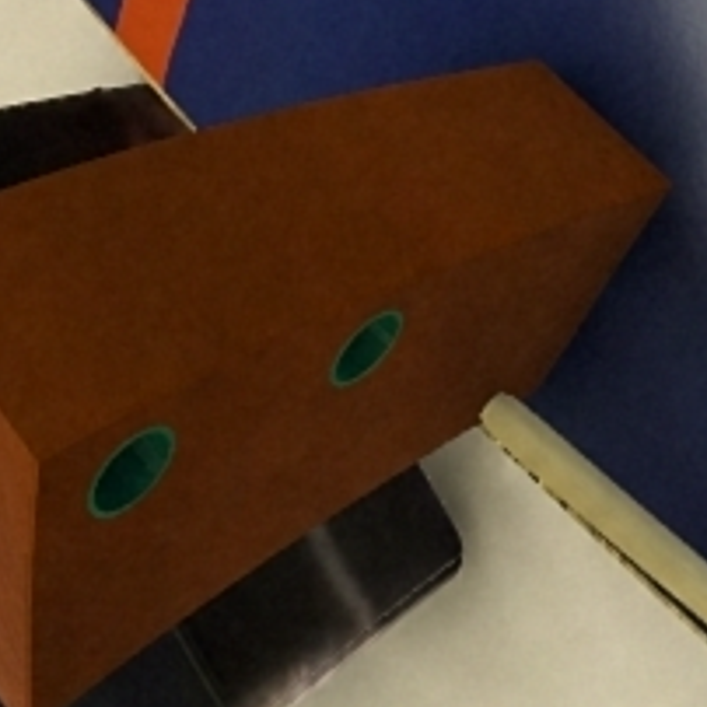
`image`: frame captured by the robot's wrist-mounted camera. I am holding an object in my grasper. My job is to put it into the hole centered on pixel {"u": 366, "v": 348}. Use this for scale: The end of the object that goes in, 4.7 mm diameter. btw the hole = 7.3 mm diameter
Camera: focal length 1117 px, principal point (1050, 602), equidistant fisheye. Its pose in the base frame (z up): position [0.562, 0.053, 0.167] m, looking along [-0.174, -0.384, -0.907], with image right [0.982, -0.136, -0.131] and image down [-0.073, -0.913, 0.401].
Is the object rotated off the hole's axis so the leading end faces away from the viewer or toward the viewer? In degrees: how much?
3° toward

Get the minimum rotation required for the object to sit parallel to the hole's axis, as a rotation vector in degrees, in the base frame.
[-3, -3, 0]

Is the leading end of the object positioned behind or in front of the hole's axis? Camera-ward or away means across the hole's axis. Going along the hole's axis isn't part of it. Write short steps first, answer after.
Leading end at (491, 405), hole at (366, 348)
Gap along the axis ≈ 6.2 mm
Pushed straight in, it lands at (451, 365)
Its miss has a component of 73.1 px away from the viewer
Scale that way ≈ 3.68 px/mm
Offset = 73.1 / 3.68 = 19.9 mm
Answer: Behind

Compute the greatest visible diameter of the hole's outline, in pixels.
86

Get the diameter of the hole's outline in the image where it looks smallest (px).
32

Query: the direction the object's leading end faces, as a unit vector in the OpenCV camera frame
[-0.73, -0.64, -0.26]

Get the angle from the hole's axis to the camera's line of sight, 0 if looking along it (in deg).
67
